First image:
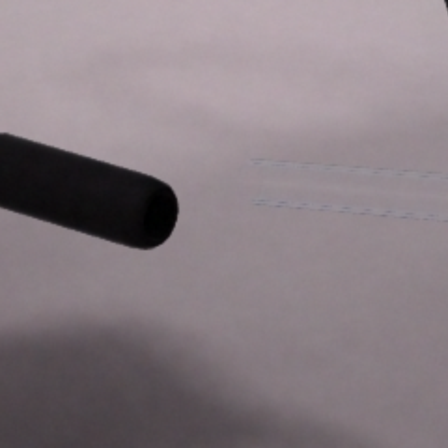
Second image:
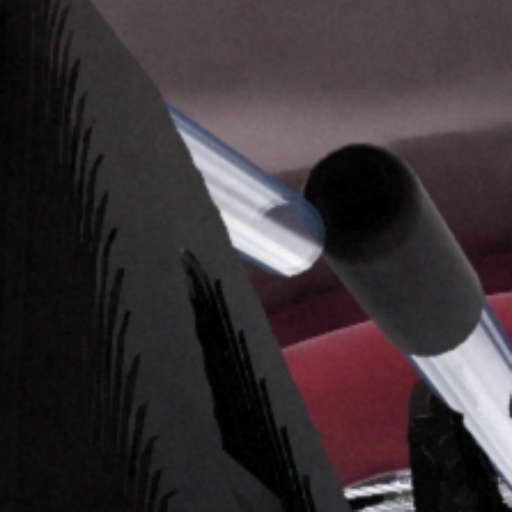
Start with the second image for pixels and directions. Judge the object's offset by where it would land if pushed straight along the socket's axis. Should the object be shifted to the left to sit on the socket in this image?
No
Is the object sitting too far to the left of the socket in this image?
Yes
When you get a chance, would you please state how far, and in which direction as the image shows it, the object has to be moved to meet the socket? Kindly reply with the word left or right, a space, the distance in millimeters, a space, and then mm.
right 1.8 mm
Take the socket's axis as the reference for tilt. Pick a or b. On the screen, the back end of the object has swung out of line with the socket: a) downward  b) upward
a
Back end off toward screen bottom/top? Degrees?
Toward screen bottom, 11°
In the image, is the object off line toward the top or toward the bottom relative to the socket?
Toward the bottom
